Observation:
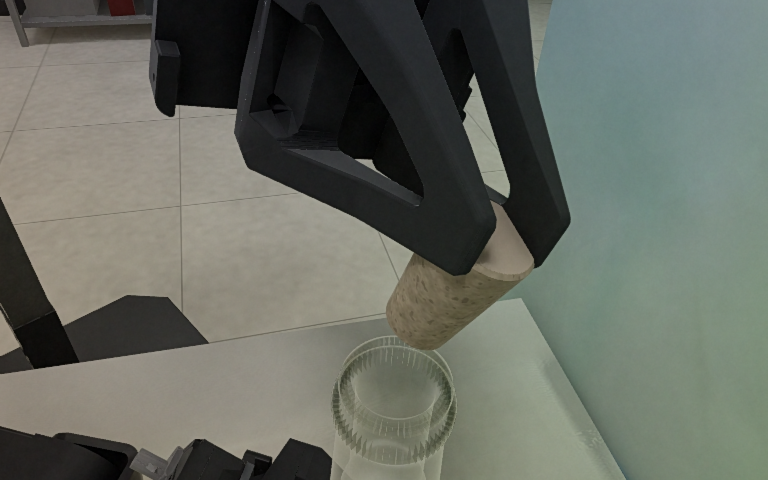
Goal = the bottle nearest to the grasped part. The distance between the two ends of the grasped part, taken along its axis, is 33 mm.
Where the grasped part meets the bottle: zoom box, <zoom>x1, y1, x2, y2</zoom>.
<zoom>280, 230, 500, 450</zoom>
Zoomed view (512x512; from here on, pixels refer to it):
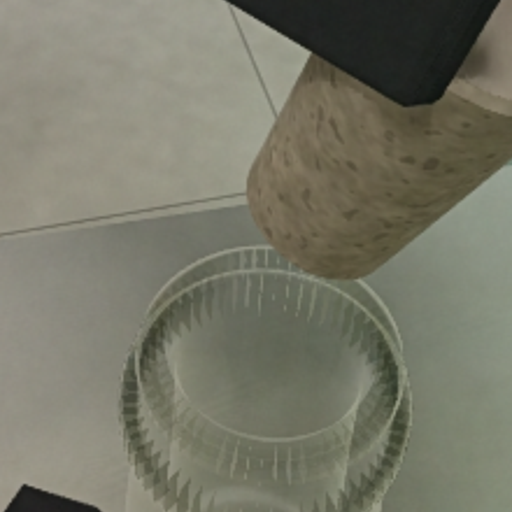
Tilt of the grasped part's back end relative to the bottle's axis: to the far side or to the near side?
Near side
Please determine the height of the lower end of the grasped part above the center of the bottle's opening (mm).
12
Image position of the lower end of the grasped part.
(317, 212)
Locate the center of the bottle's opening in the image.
(272, 342)
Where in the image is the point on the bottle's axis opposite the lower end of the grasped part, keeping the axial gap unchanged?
(280, 269)
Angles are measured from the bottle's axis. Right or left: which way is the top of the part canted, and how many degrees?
Right, 20.9 degrees
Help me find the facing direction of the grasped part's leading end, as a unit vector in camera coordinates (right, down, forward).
[-0.40, 0.63, 0.66]
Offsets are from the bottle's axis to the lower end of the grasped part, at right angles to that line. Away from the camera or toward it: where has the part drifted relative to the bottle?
Away from it
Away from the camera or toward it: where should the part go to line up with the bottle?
Toward it
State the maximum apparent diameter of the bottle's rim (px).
212
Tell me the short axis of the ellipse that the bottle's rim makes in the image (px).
174
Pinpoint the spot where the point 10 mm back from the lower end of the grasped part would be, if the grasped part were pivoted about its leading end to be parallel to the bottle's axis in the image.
(326, 144)
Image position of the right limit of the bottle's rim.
(377, 357)
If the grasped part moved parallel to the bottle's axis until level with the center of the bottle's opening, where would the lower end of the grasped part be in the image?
(306, 285)
